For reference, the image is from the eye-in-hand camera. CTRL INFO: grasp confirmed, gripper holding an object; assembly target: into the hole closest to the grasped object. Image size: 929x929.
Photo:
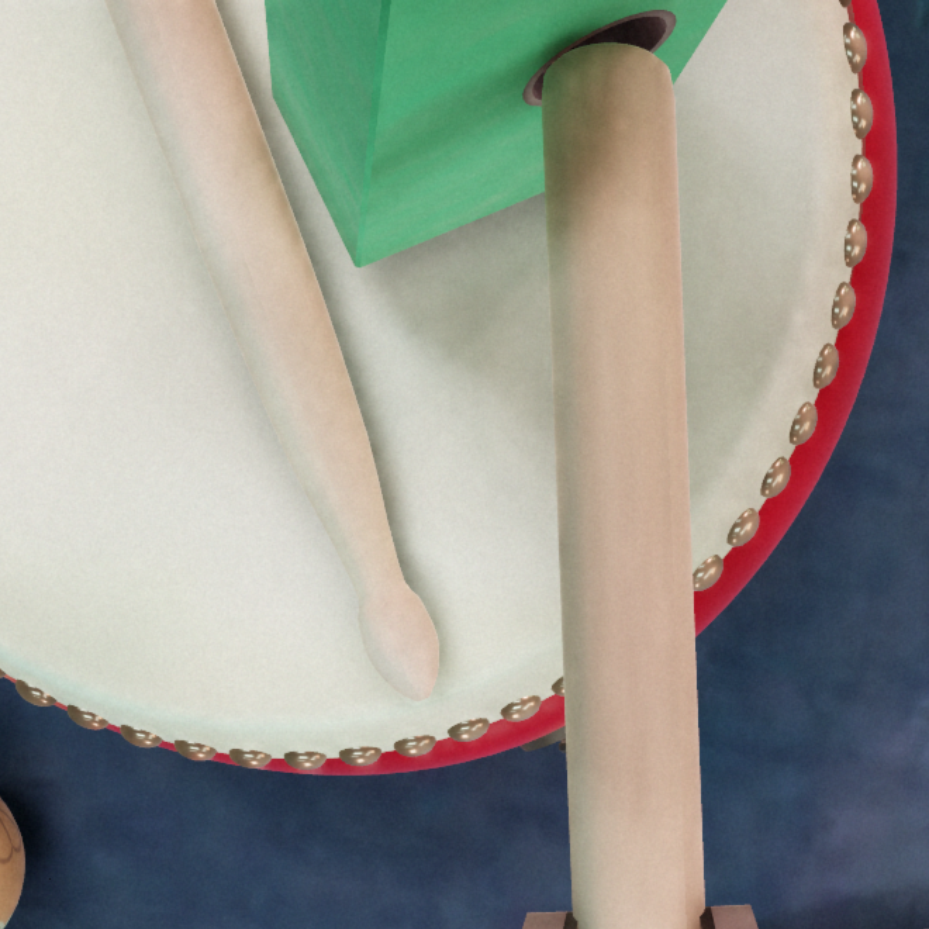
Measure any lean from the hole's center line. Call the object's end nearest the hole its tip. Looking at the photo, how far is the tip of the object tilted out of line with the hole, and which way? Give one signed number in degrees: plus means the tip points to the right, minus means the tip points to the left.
21°
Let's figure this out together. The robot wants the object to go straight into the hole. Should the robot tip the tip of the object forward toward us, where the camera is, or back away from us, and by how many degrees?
Forward toward us, 13 degrees.
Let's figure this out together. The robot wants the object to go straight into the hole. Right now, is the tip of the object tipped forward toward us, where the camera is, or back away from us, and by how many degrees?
Back away from us, 13 degrees.
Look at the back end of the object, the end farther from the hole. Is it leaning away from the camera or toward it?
Toward it
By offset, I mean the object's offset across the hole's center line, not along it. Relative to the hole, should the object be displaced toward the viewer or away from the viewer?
Away from the viewer
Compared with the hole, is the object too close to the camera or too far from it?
Too close
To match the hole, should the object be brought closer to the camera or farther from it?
Farther
